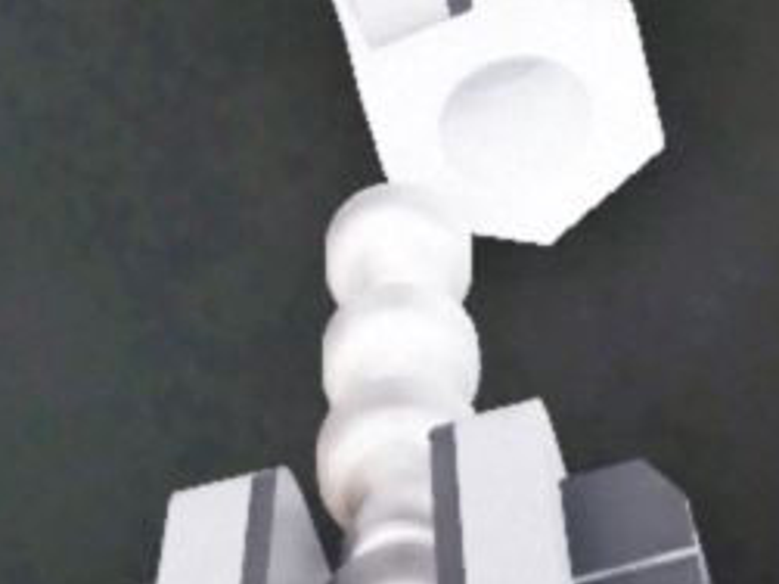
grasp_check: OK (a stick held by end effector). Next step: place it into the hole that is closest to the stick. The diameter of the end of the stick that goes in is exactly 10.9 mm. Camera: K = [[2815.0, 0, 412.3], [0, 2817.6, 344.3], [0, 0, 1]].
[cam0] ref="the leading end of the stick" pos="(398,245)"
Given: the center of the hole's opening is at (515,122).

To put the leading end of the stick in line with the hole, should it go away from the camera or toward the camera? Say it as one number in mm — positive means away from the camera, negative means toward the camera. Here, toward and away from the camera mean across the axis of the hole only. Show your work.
Leading end at (398,245), hole at (515,122)
Gap along the axis ≈ 2.8 mm
Pushed straight in, it lands at (393,223)
Its miss has a component of 63.8 px away from the camera
Scale that way ≈ 10.8 px/mm
Offset = 63.8 / 10.8 = 5.9 mm
So: -5.9
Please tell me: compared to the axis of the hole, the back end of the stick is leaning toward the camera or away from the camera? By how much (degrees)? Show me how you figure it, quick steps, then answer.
Leading end at (398,245)
30 mm back along its center line: (402,448)
If it were straight, that would be at (462,506)
The difference has a component of 64.8 px toward the camera
At about 11.29 px/mm, that's 64.8 / 11.29 = 5.7 mm
Its back end leans asin(5.7 / 30) = 11° that way, so its leading end points away from the camera
So: Toward, 11 degrees
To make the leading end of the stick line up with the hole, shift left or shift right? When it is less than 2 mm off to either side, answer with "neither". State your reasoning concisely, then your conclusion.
Leading end at (398,245), hole at (515,122)
Gap along the axis ≈ 2.8 mm
Pushed straight in, it lands at (393,223)
Its miss has a component of 145.2 px left
Scale that way ≈ 13.28 px/mm
Offset = 145.2 / 13.28 = 10.9 mm
So: Right
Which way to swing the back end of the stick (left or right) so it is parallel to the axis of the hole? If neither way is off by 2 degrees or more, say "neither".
Right
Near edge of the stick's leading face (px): (381,181)
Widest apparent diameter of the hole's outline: 159 px
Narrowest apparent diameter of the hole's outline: 129 px
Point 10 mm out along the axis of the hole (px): (540,199)
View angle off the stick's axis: 27 degrees
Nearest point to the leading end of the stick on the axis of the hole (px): (522,143)
